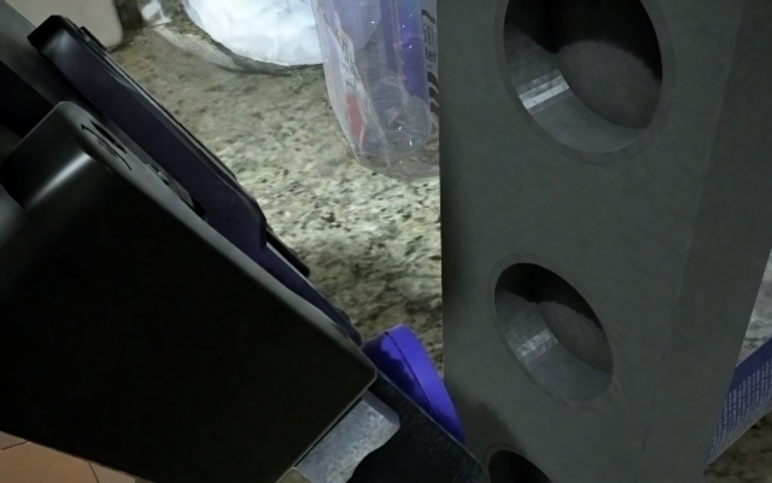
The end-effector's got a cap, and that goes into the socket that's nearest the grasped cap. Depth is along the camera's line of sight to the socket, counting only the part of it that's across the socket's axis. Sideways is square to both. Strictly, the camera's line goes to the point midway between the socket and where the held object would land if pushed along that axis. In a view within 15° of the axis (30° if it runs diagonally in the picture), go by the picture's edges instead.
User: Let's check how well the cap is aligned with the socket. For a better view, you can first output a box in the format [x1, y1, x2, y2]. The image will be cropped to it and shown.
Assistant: [270, 93, 660, 483]
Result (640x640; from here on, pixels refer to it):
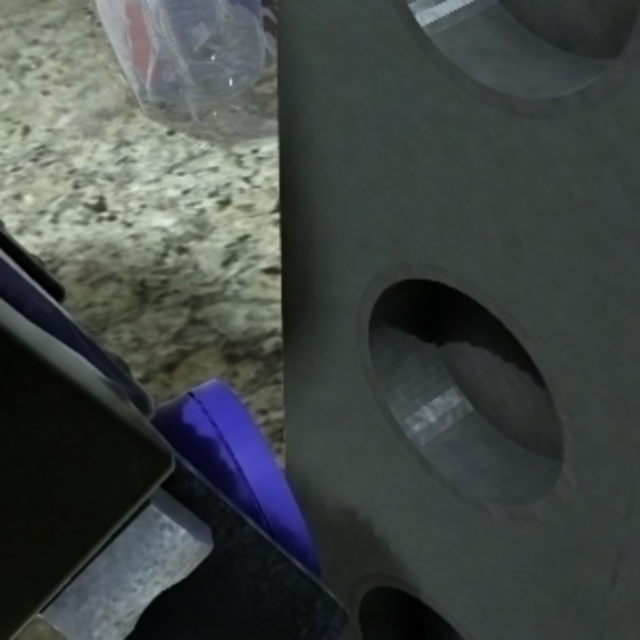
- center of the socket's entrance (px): (459, 393)
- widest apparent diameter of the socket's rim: 261 px
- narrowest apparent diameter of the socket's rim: 146 px
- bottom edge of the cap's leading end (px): (321, 589)
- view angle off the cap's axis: 82°
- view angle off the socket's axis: 56°
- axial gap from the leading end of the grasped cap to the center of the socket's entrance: 31.1 mm
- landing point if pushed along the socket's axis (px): (436, 368)
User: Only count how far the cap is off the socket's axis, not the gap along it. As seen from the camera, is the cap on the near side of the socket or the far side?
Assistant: far
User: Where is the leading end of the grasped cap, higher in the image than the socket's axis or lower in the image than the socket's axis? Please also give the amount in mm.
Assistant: higher, 4.5 mm
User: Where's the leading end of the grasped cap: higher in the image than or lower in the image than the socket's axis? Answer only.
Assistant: higher
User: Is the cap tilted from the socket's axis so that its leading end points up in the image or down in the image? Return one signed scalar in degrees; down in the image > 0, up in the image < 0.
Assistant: +7
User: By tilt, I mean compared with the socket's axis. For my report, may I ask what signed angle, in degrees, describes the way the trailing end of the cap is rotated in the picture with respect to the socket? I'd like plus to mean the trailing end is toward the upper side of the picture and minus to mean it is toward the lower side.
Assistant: +7°
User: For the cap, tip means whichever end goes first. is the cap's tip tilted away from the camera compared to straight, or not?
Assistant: no
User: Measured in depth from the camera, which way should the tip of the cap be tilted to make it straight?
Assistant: Away from the camera
